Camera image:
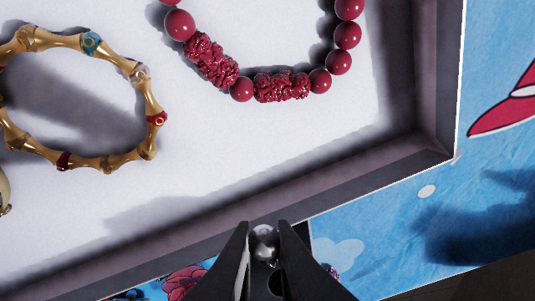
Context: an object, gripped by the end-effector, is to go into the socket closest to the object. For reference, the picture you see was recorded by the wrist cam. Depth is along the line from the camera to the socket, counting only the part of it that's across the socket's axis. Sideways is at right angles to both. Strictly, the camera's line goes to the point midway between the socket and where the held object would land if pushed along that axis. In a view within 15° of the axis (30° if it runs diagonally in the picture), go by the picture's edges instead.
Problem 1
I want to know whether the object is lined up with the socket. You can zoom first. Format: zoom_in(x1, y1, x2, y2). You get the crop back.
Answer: zoom_in(250, 171, 380, 301)
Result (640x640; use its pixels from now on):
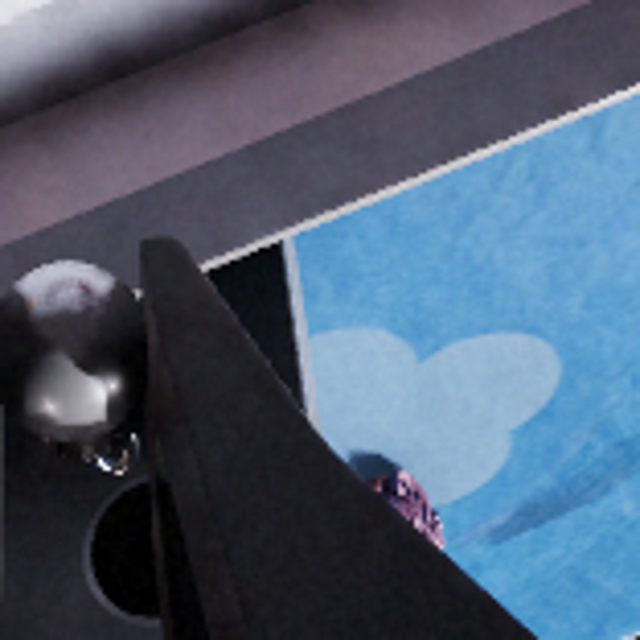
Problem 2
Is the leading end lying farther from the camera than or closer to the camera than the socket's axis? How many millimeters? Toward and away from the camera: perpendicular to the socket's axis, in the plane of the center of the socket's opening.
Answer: 9.7 mm closer
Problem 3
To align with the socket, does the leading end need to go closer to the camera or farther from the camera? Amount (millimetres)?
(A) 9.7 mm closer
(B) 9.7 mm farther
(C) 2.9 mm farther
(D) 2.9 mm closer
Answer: B
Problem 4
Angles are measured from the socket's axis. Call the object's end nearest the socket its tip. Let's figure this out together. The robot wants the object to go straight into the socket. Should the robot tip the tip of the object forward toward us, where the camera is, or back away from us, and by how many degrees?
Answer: Back away from us, 3.4 degrees.
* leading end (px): [120, 472]
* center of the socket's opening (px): [158, 545]
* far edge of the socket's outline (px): [132, 487]
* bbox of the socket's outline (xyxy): [90, 479, 226, 617]
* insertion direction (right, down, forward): [0.25, 0.79, 0.56]
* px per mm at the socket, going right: 9.8
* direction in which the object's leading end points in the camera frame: [0.26, 0.82, 0.51]
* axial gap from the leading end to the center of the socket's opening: 28.8 mm
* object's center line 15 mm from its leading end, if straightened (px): [75, 368]
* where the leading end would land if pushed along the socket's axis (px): [190, 634]
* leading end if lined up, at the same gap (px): [88, 382]
